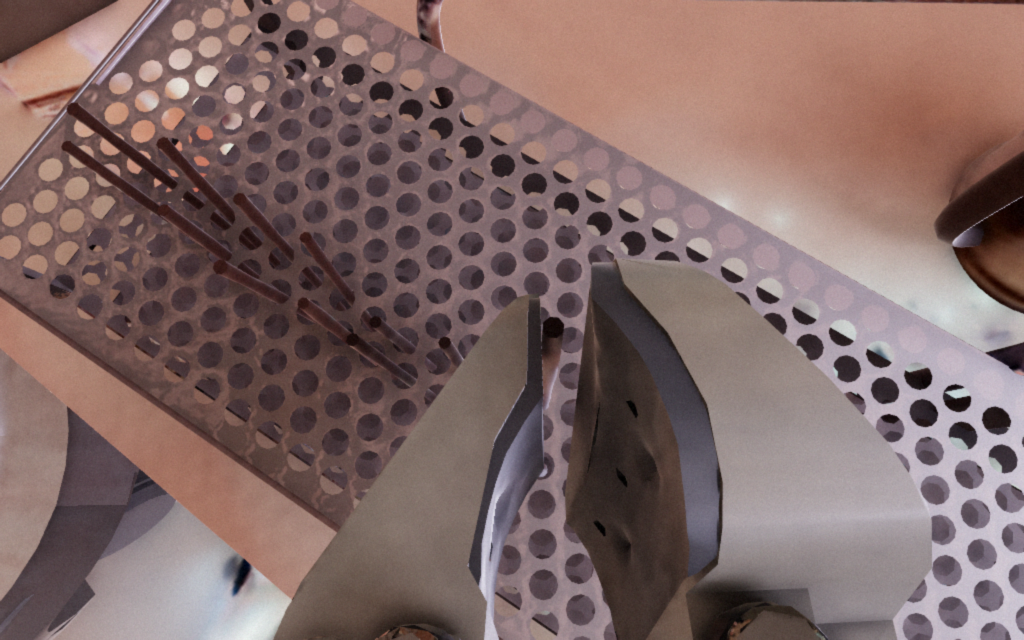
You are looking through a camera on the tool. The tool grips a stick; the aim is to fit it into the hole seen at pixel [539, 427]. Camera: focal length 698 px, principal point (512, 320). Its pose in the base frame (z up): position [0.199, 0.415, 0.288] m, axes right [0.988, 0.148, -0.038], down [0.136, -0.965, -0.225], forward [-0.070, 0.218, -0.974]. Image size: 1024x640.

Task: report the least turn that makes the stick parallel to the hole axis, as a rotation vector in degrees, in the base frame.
[-2, 0, 0]
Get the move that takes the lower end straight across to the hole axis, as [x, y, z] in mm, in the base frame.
[-0.1, -6.3, 0.0]
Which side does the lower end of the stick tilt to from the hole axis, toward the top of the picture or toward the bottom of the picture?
up
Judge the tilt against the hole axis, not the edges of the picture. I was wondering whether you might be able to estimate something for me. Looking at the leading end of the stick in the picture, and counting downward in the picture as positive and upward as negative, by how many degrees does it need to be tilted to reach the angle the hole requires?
+2°
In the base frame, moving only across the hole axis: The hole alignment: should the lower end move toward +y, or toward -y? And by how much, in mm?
-y, 6.3 mm
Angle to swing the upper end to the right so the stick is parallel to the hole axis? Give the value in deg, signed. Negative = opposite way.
0
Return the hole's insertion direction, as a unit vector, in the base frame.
[0.00, 0.00, -1.00]
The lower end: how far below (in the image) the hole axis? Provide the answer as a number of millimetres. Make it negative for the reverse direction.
-6.2
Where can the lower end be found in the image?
(543, 404)
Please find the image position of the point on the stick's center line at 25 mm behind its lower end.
(544, 396)
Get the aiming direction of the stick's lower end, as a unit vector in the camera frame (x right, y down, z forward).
[0.03, 0.20, 0.98]
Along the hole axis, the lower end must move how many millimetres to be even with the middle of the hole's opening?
Can't tell exactly from nearly end-on: about 0 to 16 mm. A side view would settle it.
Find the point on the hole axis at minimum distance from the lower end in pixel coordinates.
(539, 426)
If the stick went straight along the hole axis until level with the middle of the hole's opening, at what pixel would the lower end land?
(543, 406)
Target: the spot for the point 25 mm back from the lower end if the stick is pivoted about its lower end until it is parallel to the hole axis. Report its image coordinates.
(543, 394)
